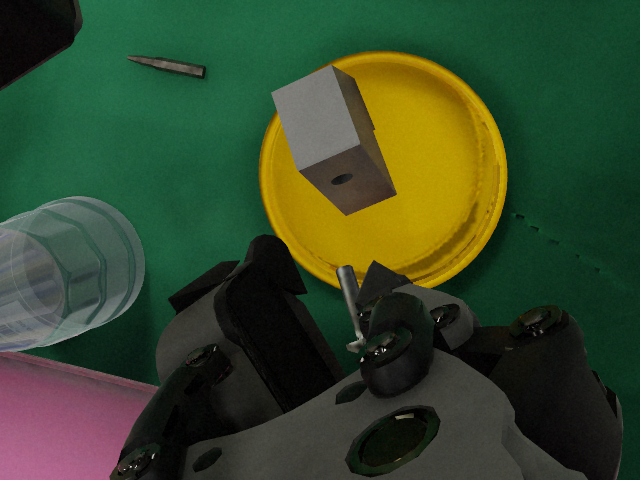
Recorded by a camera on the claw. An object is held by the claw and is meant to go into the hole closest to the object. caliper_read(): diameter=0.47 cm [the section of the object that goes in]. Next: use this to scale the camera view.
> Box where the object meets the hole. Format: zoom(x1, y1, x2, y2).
zoom(240, 170, 420, 350)
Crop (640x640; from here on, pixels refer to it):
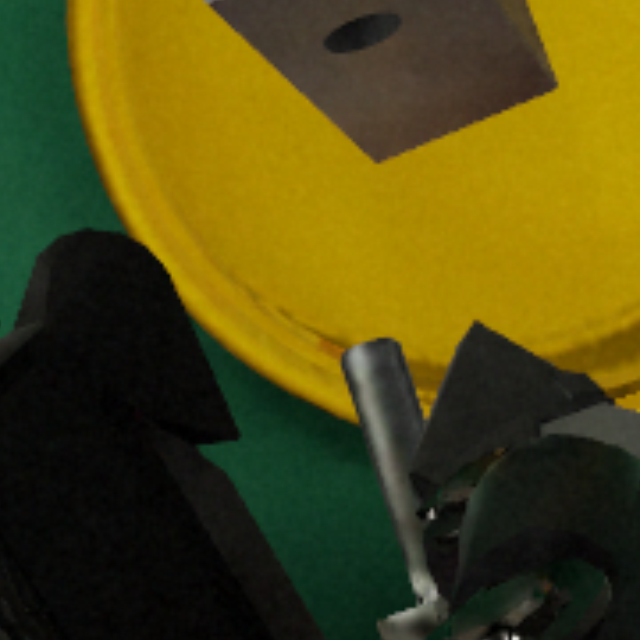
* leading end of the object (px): (367, 345)
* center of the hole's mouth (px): (362, 33)
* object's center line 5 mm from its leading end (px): (387, 407)
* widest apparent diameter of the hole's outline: 83 px
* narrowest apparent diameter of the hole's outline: 31 px
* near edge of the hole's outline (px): (358, 17)
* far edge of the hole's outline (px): (367, 47)
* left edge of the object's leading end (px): (336, 355)
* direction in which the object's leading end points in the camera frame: [-0.31, -0.93, 0.19]
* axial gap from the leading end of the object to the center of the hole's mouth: 23 mm
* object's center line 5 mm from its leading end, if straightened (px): (387, 406)
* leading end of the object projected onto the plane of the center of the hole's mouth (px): (275, 75)
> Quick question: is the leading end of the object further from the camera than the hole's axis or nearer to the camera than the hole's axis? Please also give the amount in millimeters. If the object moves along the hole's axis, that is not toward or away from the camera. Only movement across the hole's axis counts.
further, 2 mm
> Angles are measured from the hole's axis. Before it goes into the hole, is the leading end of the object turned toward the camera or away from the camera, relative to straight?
toward
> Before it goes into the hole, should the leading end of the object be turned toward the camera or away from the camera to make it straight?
away
